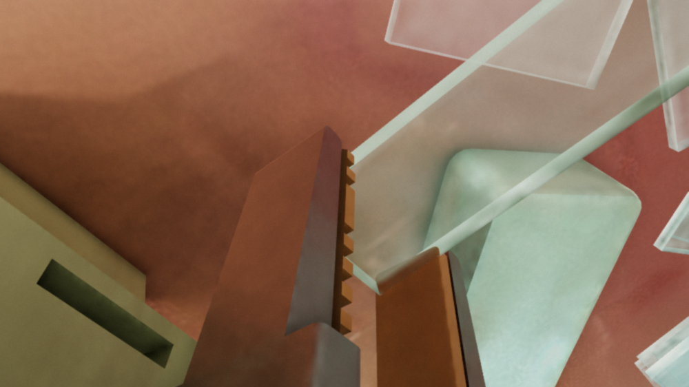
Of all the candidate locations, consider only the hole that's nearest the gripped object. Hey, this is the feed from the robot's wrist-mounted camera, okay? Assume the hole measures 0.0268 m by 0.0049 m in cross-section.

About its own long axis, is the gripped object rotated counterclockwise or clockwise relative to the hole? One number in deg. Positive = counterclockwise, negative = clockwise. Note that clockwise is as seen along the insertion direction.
0.7

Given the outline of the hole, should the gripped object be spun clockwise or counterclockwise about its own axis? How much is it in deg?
clockwise, 0.7 deg

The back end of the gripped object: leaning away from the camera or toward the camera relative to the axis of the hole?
away

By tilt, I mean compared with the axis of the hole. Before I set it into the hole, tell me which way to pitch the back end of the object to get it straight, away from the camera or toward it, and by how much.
Toward the camera by 7.1°

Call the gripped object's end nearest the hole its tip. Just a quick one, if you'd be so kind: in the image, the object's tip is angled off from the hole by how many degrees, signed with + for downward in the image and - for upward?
+16.3°

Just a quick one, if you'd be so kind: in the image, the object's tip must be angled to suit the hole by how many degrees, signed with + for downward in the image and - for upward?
-16.3°

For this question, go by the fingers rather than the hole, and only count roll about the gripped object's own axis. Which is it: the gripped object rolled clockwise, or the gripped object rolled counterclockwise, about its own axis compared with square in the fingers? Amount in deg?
counterclockwise, 1.0 deg

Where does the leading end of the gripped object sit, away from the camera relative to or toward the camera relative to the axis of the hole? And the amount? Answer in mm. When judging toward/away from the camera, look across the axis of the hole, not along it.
away, 21.8 mm

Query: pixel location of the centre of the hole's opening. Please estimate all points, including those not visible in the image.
[111, 317]

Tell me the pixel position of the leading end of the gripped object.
[335, 253]

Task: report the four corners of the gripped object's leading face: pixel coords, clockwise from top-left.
[284, 205], [377, 282], [381, 296], [285, 219]

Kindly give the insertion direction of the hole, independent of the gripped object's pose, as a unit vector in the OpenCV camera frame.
[-0.84, 0.33, 0.43]

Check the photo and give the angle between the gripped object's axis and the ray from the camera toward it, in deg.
70.0 deg

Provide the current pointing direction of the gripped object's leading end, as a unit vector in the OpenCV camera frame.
[-0.76, 0.59, 0.28]

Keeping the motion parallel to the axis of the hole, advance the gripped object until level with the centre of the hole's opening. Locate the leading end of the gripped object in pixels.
[203, 299]

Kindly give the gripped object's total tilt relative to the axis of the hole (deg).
17.7 deg
